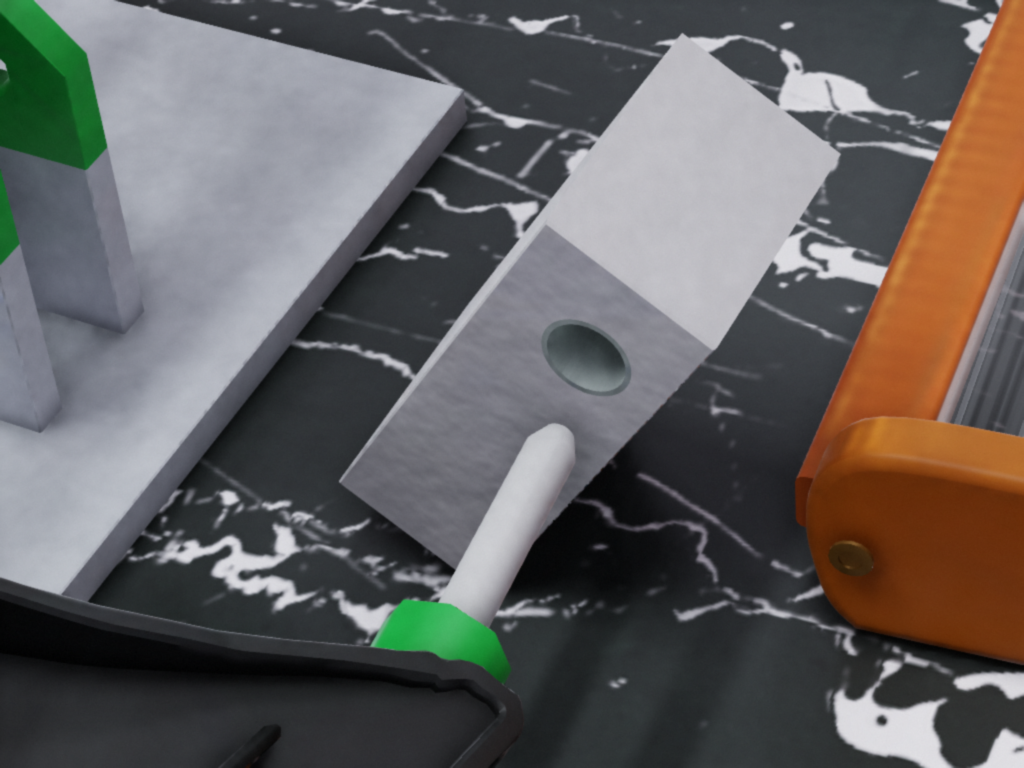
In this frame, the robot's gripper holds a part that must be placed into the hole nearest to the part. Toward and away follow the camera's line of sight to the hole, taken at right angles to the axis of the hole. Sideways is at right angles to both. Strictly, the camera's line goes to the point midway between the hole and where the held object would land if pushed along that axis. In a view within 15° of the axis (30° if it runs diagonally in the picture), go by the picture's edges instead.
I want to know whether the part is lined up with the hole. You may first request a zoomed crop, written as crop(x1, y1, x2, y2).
crop(370, 310, 680, 620)
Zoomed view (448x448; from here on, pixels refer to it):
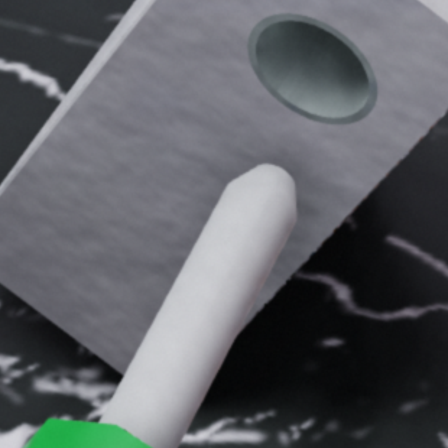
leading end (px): (275, 178)
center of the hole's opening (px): (312, 69)
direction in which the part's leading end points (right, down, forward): [0.38, -0.68, 0.62]
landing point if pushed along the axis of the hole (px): (302, 137)
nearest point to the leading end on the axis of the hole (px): (284, 110)

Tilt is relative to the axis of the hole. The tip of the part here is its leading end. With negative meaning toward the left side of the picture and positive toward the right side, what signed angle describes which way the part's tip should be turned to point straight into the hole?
+5°

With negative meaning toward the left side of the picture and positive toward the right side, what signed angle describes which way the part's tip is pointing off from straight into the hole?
-5°

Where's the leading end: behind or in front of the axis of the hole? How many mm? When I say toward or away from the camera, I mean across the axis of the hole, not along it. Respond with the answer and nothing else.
behind, 10.1 mm

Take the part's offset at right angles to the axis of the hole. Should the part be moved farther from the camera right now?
No
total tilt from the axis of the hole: 5°
